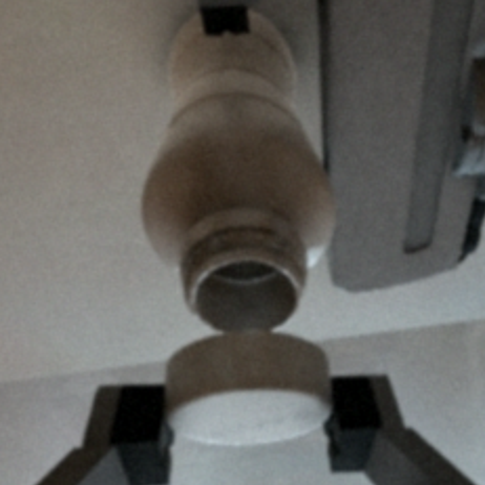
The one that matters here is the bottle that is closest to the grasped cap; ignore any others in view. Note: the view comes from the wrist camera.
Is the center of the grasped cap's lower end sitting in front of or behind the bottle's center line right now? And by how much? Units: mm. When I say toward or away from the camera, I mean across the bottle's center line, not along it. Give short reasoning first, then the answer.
Leading end at [249, 369], bottle at [246, 300]
Gap along the axis ≈ 30.5 mm
Pushed straight on, it lands at [244, 284]
Its miss has a component of 16.4 px toward the viewer
Scale that way ≈ 2.53 px/mm
Offset = 16.4 / 2.53 = 6.5 mm
So: 6.5 mm in front

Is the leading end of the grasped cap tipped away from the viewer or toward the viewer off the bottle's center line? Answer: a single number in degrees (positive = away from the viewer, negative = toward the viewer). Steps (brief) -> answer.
If it were straight, the grasped cap would be seen about 52° from end-on
It's seen about 64° from end-on
Its tail end leans 64 - 52 = 12° away from the viewer, so its leading end points toward the viewer
So: -12

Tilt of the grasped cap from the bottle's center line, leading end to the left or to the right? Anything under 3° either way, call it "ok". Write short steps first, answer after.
Leading end at [249, 369]
10 mm back along its center line: [250, 408]
If it were straight, that would be at [251, 404]
The difference has a component of 1.0 px to the left
At about 4.41 px/mm, that's 1.0 / 4.41 = 0.2 mm
Its tail end leans asin(0.2 / 10) = 1° that way, so its leading end points to the right
So: ok

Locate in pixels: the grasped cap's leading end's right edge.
[328, 365]

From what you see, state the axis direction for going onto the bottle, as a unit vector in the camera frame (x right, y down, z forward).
[-0.15, -0.74, 0.66]

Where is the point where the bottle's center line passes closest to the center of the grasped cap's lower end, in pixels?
[251, 385]
